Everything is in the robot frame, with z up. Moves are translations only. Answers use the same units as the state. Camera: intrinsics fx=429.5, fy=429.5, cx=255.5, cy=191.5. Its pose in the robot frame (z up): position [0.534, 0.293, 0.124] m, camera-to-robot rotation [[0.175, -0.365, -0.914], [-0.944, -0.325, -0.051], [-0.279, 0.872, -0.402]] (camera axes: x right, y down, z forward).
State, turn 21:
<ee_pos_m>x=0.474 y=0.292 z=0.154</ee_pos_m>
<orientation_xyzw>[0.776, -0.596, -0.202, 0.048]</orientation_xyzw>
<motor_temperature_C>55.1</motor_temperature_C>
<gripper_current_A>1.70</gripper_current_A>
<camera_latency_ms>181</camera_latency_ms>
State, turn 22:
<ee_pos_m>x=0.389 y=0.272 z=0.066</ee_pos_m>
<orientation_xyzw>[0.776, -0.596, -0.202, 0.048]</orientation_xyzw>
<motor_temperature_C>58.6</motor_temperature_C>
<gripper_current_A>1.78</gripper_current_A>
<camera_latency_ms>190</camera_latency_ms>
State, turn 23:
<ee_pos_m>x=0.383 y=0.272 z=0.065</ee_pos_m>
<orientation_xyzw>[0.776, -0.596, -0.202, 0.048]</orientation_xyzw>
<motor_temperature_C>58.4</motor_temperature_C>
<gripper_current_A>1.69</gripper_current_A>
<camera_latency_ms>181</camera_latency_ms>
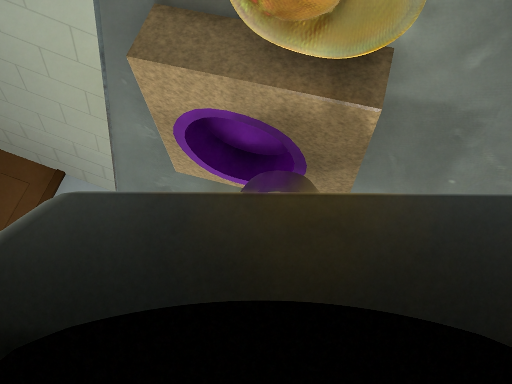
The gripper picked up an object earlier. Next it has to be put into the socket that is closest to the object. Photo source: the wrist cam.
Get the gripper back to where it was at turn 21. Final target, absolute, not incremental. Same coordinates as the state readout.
x=0.474 y=0.292 z=0.154
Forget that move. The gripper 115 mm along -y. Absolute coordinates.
x=0.383 y=0.157 z=0.065
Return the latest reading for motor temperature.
58.4 C
